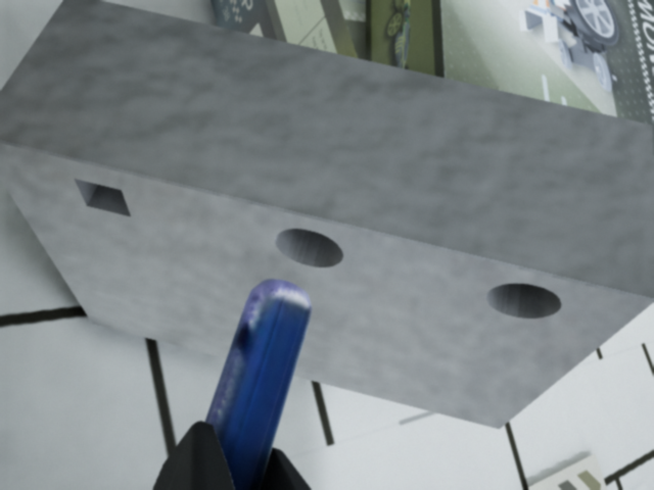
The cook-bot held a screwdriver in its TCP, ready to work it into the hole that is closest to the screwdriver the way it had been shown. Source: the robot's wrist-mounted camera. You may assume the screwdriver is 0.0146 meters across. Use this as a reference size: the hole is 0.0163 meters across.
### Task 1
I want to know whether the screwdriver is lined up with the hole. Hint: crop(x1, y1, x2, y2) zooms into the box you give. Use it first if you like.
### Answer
crop(100, 80, 490, 470)
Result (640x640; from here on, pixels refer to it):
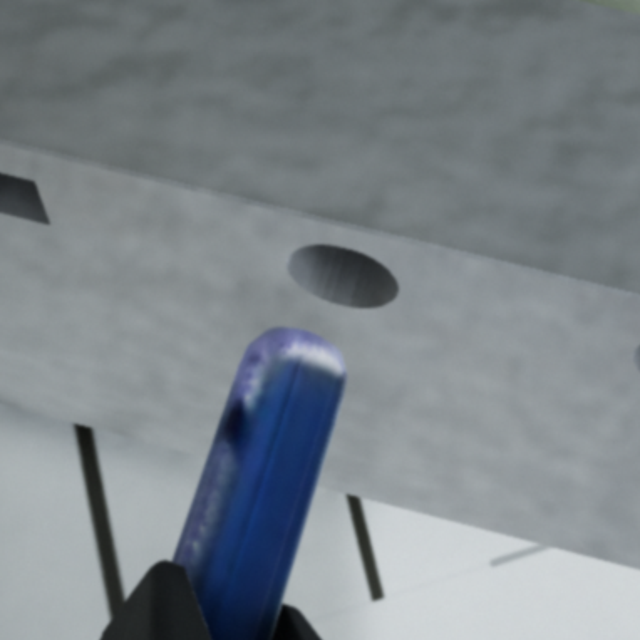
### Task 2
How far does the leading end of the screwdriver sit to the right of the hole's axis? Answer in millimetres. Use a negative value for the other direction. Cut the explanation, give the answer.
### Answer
-2.5
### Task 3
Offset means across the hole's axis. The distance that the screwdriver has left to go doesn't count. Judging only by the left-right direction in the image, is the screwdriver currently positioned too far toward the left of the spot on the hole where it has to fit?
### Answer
Yes
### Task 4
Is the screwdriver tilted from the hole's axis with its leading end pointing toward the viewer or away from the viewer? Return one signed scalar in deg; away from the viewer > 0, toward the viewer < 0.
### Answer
-5
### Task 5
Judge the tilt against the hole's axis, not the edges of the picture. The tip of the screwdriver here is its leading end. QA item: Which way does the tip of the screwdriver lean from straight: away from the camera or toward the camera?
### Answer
The tip leans 5° toward the camera.
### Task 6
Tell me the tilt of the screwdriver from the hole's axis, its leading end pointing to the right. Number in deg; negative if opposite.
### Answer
+1
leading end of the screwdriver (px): [305, 337]
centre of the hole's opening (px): [342, 277]
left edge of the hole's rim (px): [286, 260]
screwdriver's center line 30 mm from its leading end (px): [235, 555]
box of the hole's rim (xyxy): [286, 244, 398, 308]
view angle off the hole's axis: 61°
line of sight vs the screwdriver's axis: 70°
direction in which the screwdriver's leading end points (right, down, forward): [0.26, -0.87, 0.42]
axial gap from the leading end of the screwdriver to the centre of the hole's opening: 10.5 mm
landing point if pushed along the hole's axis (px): [325, 272]
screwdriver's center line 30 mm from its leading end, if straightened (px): [238, 552]
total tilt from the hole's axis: 5°
